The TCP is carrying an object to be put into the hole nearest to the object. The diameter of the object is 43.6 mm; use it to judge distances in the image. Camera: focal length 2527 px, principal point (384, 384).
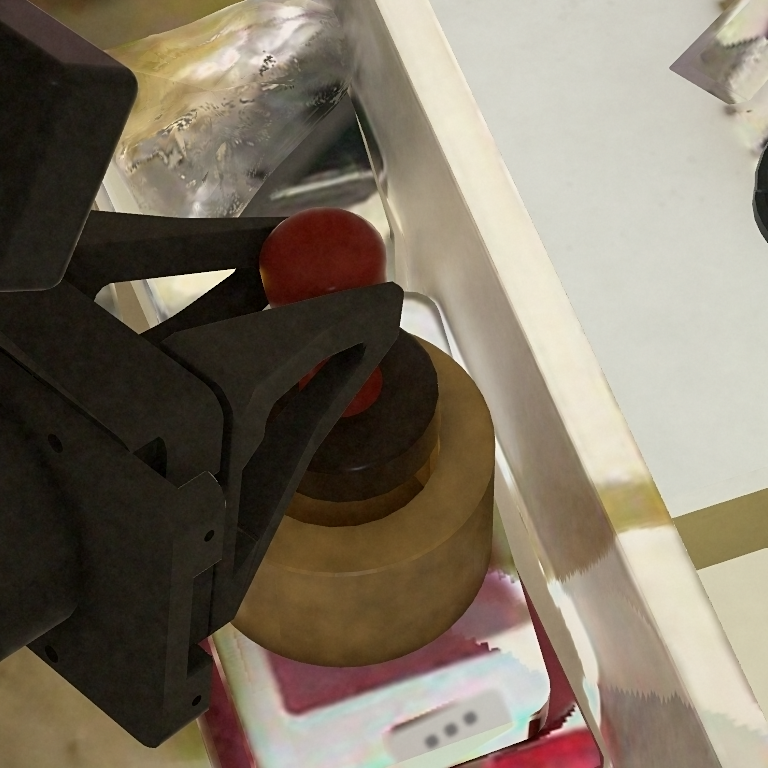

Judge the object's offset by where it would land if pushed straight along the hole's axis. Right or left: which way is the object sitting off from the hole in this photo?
right
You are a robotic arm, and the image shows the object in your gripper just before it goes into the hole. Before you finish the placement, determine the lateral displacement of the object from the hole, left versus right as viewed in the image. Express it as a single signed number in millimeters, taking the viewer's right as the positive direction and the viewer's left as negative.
+2.0 mm
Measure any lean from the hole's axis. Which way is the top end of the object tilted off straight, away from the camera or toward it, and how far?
Toward the camera, 2 degrees
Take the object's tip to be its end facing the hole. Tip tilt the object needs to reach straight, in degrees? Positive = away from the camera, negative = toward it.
-2°
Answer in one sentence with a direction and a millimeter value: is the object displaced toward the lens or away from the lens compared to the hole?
It is displaced 1.7 mm away from the lens.
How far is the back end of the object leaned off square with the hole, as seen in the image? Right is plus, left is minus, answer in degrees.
-3°
